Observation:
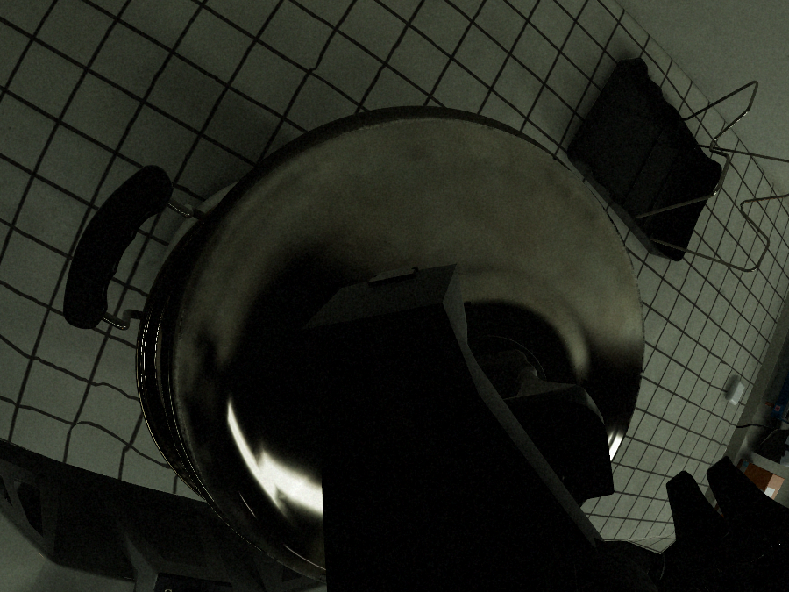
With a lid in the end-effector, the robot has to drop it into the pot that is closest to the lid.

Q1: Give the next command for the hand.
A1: Tilt the lid's back end 7° to the right and 6° toward the bottom of the picture, pivoting on its leading end. Shift the lid 10.2 mm to the left and 29.9 mm toward the bottom of the picture. Then guide it straight in.
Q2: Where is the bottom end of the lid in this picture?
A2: (430,372)
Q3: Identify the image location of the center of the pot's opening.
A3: (341,367)
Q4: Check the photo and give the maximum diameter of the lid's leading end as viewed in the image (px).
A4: 492
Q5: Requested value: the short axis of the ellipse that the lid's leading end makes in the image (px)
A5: 449
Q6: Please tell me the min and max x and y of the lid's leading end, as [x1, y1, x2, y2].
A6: [160, 105, 629, 581]
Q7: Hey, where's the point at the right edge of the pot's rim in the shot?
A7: (503,331)
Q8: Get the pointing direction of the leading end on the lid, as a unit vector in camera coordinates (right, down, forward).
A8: [-0.42, -0.09, 0.90]
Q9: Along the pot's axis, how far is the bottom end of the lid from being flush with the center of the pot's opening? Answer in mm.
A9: 85.3 mm
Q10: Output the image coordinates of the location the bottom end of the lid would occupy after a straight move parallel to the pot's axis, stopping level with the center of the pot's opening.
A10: (355,314)
